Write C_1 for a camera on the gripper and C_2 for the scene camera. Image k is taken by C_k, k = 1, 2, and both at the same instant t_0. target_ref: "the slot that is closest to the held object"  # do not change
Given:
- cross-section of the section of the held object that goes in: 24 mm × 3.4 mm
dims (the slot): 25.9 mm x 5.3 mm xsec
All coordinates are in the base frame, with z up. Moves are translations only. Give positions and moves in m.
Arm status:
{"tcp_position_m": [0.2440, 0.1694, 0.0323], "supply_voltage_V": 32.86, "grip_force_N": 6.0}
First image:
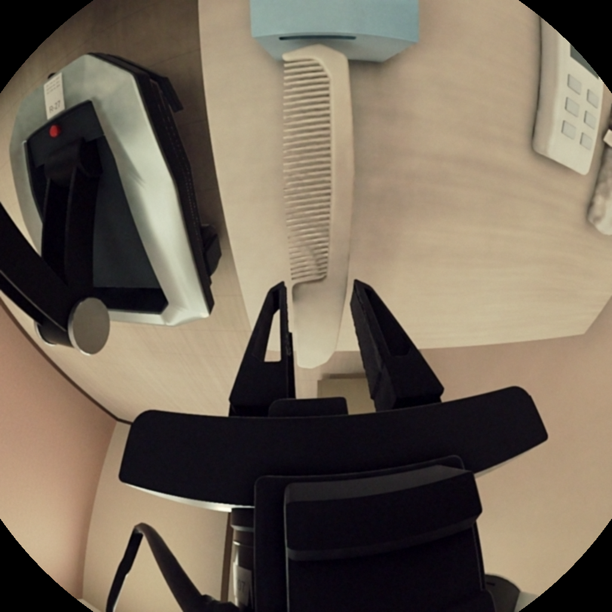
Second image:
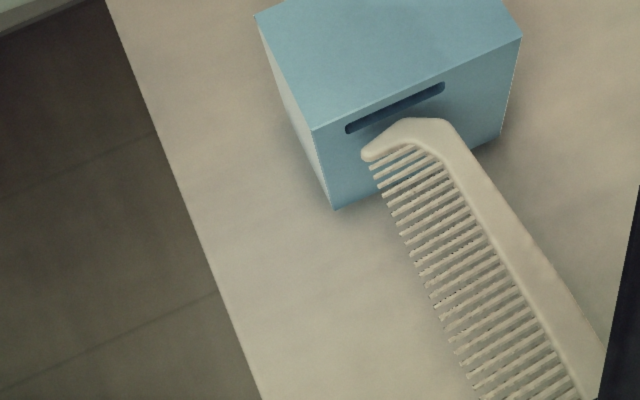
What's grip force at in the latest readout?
6.0 N
